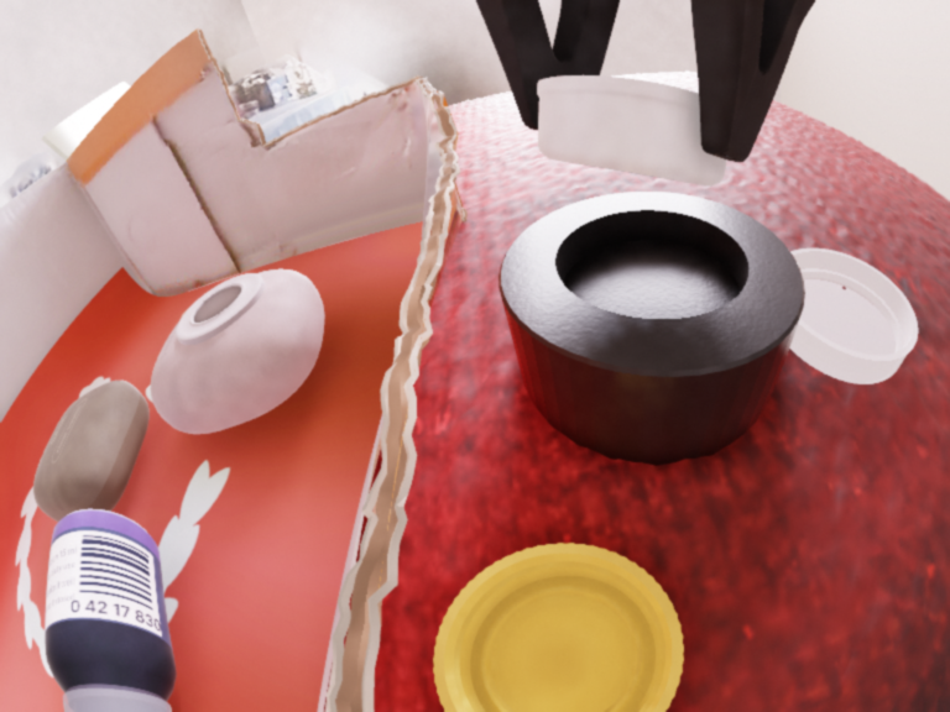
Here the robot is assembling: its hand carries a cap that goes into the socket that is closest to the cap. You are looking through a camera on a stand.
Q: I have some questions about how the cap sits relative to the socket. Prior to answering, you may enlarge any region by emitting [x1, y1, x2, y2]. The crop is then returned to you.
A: [430, 60, 770, 400]
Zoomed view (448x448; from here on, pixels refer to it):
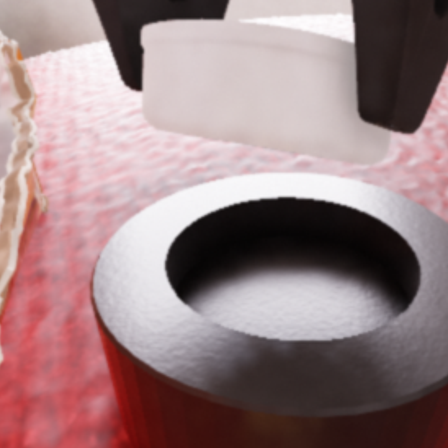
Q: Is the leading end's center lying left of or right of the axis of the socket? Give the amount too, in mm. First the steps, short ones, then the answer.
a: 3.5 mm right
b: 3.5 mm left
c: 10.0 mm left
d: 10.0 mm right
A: Leading end at (264, 141), socket at (293, 254)
Gap along the axis ≈ 16.8 mm
Pushed straight in, it lands at (269, 245)
Its miss has a component of 23.2 px left
Scale that way ≈ 6.56 px/mm
Offset = 23.2 / 6.56 = 3.5 mm
Final answer: b
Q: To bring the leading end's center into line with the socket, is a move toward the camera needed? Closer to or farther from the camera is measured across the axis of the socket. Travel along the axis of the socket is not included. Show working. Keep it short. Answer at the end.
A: Leading end at (264, 141), socket at (293, 254)
Gap along the axis ≈ 16.8 mm
Pushed straight in, it lands at (269, 245)
Its miss has a component of 9.0 px away from the camera
Scale that way ≈ 3.5 px/mm
Offset = 9.0 / 3.5 = 2.6 mm
Final answer: Yes
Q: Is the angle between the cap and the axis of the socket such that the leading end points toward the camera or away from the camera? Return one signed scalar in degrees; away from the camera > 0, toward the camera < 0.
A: -18
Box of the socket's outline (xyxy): [165, 197, 420, 340]
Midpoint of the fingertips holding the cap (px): (262, 103)
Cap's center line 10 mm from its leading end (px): (271, 71)
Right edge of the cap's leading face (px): (381, 166)
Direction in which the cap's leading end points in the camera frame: [-0.03, 0.86, 0.51]
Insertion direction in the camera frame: [0.25, 0.69, 0.68]
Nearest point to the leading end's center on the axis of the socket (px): (290, 148)
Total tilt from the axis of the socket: 21°
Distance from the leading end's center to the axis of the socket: 4.4 mm
